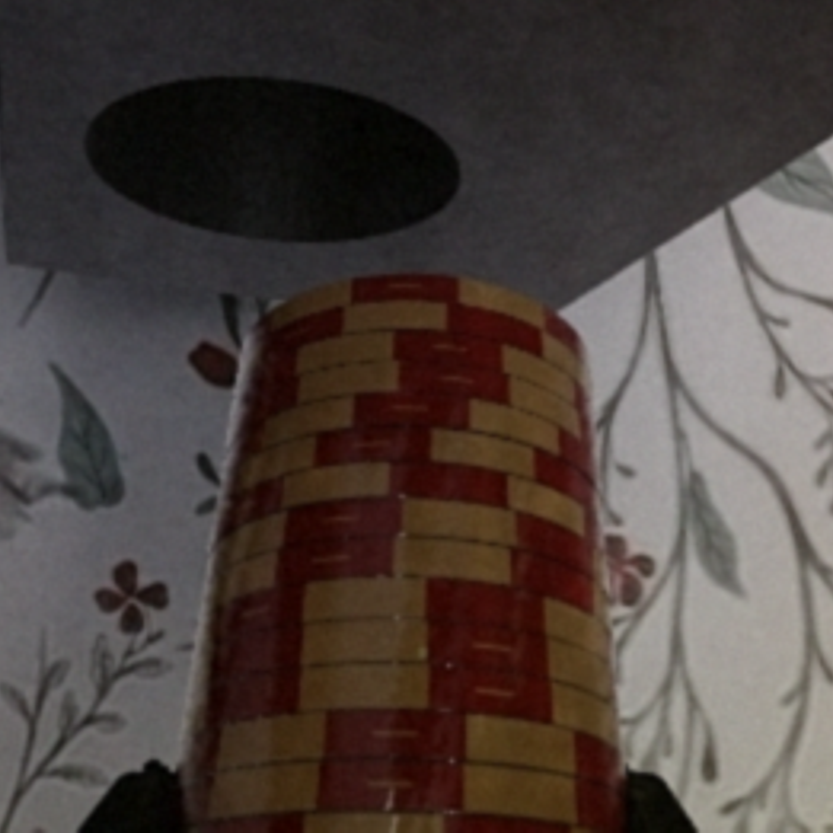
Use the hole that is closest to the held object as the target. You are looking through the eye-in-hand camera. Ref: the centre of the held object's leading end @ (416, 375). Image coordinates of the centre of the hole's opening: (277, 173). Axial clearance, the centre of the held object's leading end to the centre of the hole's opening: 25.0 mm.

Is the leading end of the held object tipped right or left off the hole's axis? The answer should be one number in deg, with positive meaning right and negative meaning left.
1
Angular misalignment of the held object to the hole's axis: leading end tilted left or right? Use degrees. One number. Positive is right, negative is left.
1
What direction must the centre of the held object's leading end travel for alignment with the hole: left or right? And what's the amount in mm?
17.7 mm left
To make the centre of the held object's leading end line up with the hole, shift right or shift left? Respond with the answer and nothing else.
left
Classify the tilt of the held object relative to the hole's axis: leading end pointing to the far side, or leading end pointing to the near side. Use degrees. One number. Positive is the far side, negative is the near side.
16
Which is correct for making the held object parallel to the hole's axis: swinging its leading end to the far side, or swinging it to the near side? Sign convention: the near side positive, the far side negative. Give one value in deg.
16
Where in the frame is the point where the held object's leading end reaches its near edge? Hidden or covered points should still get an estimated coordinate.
(435, 273)
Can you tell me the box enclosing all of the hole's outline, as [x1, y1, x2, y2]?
[84, 76, 460, 242]
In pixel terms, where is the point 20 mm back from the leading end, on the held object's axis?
(410, 544)
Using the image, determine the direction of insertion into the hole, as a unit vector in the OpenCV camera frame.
[0.02, -0.93, 0.36]
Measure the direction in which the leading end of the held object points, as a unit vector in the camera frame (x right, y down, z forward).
[0.01, -0.80, 0.60]
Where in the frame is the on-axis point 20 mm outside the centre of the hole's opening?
(263, 329)
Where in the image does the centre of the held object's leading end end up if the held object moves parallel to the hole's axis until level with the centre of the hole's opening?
(422, 177)
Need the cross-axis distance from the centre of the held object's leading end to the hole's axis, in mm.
17.7
